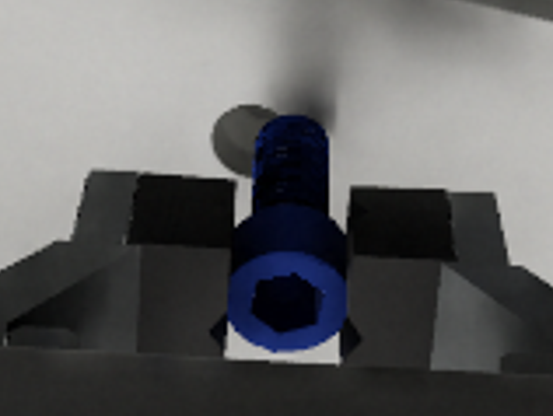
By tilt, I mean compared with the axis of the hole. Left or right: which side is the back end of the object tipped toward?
Right
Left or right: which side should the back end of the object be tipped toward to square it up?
Left
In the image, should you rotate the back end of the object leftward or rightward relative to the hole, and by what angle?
Leftward, 8°
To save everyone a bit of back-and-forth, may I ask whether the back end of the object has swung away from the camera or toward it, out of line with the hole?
Away
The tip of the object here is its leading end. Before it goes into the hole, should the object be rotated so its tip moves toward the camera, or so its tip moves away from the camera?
It should be rotated so its tip moves away from the camera.
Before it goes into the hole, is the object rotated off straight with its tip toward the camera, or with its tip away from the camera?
It's rotated with its tip toward the camera.
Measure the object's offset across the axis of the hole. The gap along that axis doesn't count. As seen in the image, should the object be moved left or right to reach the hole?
Left
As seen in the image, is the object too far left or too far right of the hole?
Too far right
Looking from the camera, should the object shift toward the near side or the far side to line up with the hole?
Far side
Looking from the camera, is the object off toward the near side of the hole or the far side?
Near side
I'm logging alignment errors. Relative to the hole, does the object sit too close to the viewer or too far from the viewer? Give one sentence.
It sits too close to the viewer.
